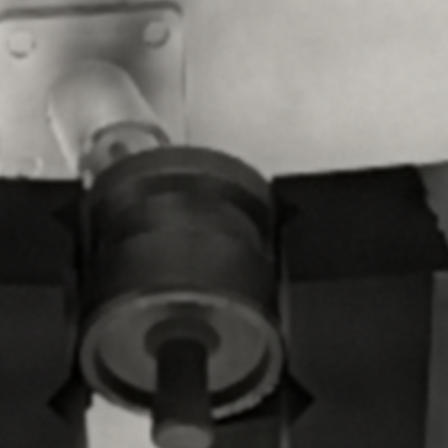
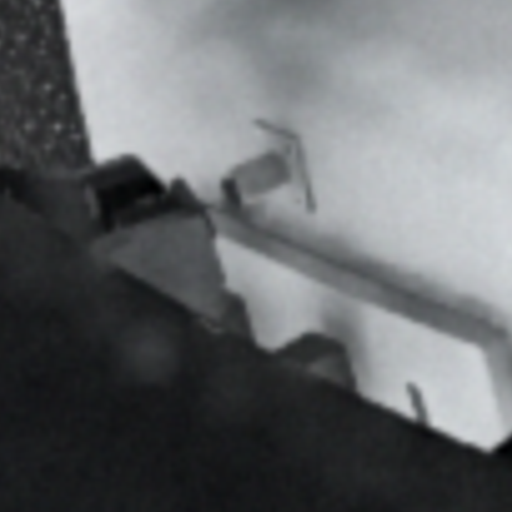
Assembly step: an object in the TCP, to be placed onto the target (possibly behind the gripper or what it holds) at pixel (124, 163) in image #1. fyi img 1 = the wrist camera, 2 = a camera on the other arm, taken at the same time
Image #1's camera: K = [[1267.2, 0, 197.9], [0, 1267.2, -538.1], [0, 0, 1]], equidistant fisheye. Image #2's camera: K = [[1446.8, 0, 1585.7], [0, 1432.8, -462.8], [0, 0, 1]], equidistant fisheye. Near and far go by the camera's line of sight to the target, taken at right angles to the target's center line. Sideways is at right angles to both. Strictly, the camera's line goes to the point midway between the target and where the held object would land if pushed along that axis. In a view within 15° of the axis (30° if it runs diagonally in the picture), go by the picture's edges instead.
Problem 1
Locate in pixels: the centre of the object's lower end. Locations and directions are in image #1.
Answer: (180, 218)
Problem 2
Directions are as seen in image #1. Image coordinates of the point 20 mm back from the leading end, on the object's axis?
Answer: (182, 415)
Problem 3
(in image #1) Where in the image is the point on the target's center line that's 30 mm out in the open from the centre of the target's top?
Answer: (225, 344)
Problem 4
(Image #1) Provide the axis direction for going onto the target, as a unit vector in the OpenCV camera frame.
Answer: [-0.25, 0.14, 0.96]
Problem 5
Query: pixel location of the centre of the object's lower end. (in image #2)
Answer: (197, 207)
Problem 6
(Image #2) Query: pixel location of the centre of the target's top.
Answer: (230, 188)
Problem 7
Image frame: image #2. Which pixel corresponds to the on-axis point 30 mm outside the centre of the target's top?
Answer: (126, 232)
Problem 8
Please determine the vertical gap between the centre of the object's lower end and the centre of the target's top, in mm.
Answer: 11.1 mm
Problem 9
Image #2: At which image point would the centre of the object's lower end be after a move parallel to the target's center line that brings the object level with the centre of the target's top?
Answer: (235, 191)
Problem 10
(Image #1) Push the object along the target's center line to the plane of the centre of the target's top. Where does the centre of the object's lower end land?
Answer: (147, 162)
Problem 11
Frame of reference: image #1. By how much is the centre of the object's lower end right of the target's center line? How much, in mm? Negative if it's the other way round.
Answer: +1.7
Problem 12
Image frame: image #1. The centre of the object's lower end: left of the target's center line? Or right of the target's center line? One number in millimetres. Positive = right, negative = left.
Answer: +1.7
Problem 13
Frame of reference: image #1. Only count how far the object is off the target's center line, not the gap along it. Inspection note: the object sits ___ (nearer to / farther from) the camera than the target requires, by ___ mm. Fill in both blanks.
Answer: Farther from, 0.9 mm
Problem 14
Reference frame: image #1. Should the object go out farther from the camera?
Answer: No
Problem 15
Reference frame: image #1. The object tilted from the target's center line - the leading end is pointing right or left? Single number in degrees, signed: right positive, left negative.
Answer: +18
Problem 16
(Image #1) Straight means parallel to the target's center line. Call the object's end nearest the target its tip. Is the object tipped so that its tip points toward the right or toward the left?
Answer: Its tip points toward the right.
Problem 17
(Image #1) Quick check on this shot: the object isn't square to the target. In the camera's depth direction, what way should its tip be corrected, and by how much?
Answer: Away from the camera, 8°
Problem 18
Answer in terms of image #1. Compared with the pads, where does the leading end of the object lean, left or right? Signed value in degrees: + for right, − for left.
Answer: 0
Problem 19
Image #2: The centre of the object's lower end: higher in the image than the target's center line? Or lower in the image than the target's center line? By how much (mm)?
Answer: lower, 0.9 mm
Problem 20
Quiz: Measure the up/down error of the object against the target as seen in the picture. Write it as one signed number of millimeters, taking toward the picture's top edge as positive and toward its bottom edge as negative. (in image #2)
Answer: -0.9 mm
